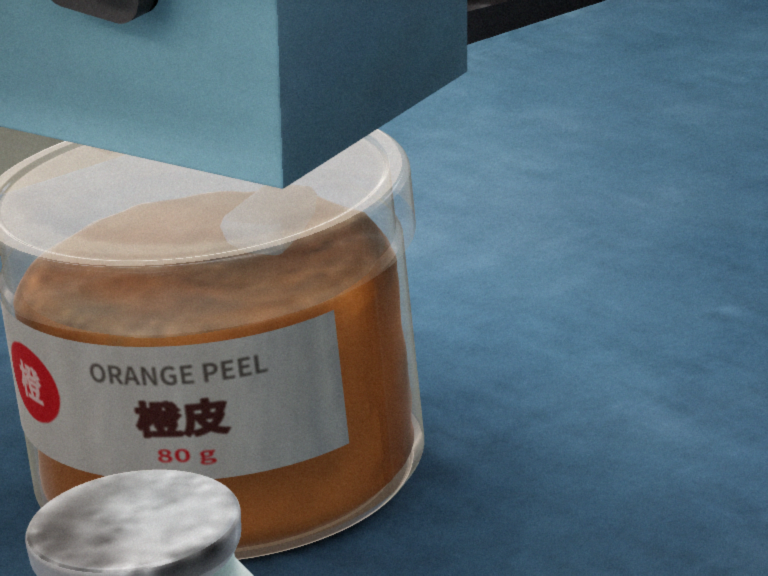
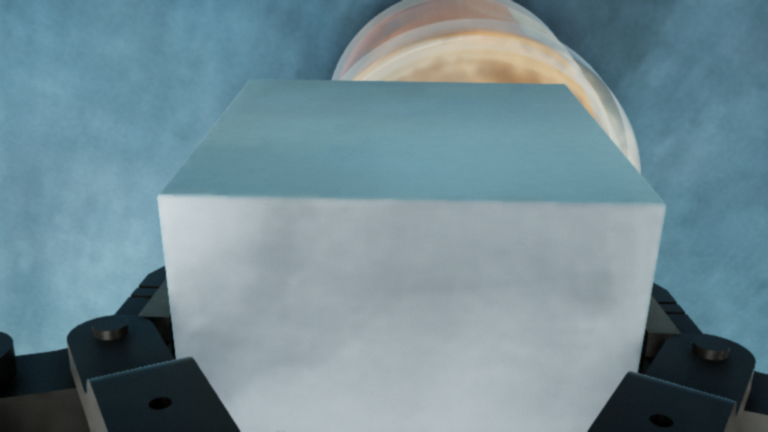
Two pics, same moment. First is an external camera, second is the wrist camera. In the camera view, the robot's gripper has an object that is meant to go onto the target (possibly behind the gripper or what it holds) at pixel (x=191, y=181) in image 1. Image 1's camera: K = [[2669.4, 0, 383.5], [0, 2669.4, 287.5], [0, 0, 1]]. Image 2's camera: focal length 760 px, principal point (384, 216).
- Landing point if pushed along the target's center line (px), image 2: (403, 203)
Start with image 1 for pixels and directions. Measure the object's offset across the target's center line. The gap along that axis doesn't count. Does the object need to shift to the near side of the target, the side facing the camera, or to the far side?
near
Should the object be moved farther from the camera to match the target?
No
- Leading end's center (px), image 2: (403, 225)
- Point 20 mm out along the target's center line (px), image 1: (178, 84)
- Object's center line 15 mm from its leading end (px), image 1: (227, 25)
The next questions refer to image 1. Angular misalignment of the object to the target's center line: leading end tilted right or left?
Left
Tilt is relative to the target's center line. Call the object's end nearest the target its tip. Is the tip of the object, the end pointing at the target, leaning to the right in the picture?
No
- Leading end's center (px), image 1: (230, 97)
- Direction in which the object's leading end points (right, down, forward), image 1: [0.01, 0.91, 0.42]
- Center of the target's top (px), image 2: (470, 202)
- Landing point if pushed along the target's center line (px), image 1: (237, 151)
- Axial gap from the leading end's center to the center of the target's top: 11.5 mm
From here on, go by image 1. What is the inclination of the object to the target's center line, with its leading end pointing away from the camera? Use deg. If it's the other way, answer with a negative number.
2
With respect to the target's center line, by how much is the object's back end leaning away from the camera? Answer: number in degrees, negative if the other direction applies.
-2
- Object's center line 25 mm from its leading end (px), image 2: (404, 274)
